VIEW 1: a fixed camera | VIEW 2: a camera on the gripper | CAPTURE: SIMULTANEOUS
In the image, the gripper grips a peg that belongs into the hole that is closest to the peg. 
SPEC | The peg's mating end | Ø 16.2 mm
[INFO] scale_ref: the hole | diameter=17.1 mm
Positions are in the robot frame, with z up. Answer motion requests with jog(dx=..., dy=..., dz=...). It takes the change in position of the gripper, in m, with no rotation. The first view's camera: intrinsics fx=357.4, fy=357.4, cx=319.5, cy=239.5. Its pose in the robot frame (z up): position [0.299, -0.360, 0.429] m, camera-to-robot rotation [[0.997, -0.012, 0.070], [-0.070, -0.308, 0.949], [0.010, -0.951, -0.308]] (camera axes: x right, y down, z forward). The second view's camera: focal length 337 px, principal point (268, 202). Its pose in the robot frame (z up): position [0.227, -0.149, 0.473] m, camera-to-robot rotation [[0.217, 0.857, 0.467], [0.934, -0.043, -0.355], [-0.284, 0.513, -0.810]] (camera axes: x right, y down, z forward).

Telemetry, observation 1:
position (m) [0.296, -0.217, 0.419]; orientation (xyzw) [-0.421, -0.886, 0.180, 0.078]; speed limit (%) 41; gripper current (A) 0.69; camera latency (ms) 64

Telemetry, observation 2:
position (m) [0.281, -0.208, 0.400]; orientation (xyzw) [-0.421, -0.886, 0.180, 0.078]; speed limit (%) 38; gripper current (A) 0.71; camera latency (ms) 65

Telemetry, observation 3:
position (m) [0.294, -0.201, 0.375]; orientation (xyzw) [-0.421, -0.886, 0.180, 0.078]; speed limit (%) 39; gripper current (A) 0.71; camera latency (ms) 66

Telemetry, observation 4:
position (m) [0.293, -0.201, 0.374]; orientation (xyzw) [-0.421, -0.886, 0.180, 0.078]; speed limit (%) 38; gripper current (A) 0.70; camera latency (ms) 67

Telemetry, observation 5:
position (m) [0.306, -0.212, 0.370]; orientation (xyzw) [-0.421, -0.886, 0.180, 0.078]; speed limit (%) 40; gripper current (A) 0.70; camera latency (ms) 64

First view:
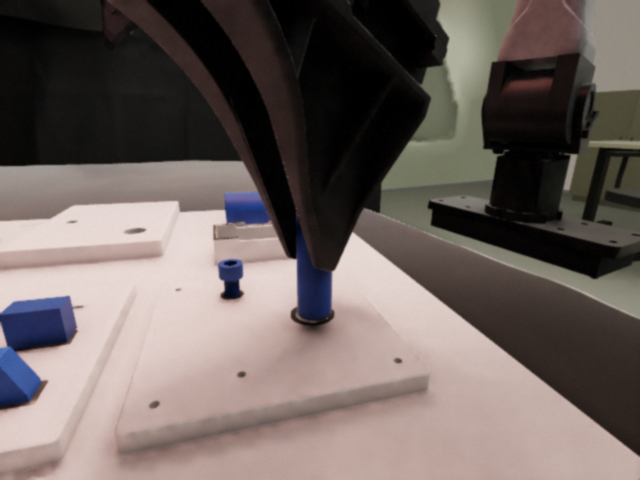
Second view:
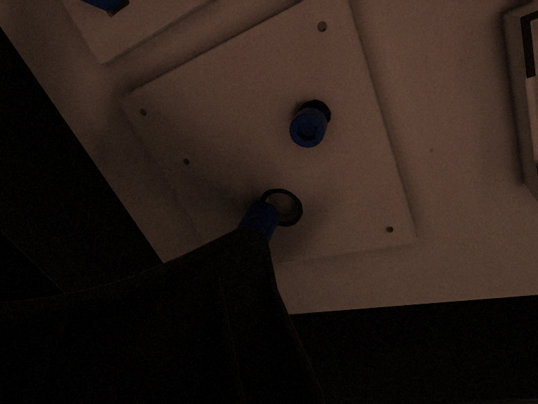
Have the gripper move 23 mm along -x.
jog(dx=-0.023, dy=0.000, dz=0.000)
